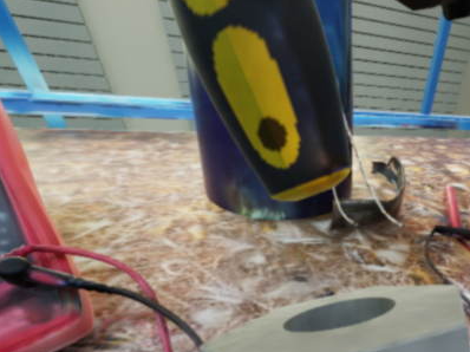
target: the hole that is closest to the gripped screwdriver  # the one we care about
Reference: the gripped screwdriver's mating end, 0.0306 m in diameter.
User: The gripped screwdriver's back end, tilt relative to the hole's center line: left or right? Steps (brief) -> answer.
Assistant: Leading end at (315, 193)
30 mm back along its center line: (270, 74)
If it were straight, that would be at (293, 83)
The difference has a component of 19.8 px left
At about 3.83 px/mm, that's 19.8 / 3.83 = 5.2 mm
Its back end leans asin(5.2 / 30) = 10° that way, so its leading end points right
So: left
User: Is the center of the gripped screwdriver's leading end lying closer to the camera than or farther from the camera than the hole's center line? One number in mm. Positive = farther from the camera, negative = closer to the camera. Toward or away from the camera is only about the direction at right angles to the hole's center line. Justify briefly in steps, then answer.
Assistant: Leading end at (315, 193), hole at (339, 312)
Gap along the axis ≈ 35.0 mm
Pushed straight in, it lands at (339, 309)
Its miss has a component of 2.6 px farther from the camera
Scale that way ≈ 0.73 px/mm
Offset = 2.6 / 0.73 = 3.6 mm
So: +3.6
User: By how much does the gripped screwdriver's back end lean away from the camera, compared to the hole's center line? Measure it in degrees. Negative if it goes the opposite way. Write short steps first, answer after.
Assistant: If it were straight, the gripped screwdriver would be seen about 102° from end-on
It's seen about 88° from end-on
Its back end leans 102 - 88 = 14° closer to the camera, so its leading end points farther from the camera
So: -14
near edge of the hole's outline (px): (343, 327)
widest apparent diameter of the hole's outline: 115 px
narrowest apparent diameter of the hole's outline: 26 px
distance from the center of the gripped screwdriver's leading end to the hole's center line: 3.6 mm
